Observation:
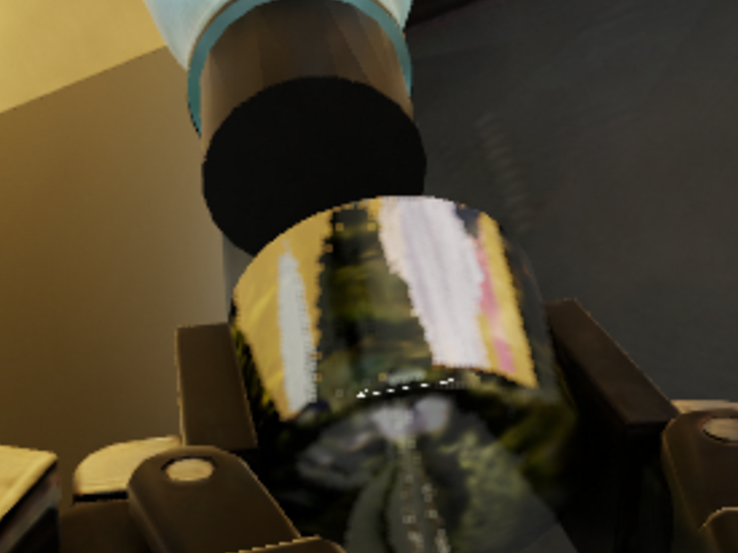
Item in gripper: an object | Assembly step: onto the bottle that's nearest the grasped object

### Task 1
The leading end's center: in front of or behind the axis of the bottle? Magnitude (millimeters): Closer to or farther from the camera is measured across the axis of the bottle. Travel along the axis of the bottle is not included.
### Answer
0.2 mm in front
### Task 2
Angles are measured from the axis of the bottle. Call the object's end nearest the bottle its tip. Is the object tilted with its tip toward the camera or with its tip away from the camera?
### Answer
It's tilted 9° with its tip toward the camera.
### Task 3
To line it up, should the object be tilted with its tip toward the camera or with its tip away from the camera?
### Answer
Tilt it 9° with its tip away from the camera.
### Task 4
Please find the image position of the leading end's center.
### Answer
(380, 310)
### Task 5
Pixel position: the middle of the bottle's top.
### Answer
(314, 178)
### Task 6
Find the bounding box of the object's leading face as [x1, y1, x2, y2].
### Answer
[229, 193, 533, 409]
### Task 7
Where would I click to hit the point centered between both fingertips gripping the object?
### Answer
(377, 378)
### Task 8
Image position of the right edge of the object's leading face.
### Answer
(533, 282)
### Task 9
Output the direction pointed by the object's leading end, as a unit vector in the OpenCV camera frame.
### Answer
[-0.04, -0.72, 0.69]
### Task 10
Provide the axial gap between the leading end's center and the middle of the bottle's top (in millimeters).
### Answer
35.2
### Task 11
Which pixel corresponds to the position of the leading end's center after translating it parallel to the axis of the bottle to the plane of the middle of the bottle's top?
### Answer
(350, 169)
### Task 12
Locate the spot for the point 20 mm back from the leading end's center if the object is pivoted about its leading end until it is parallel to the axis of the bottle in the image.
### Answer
(401, 413)
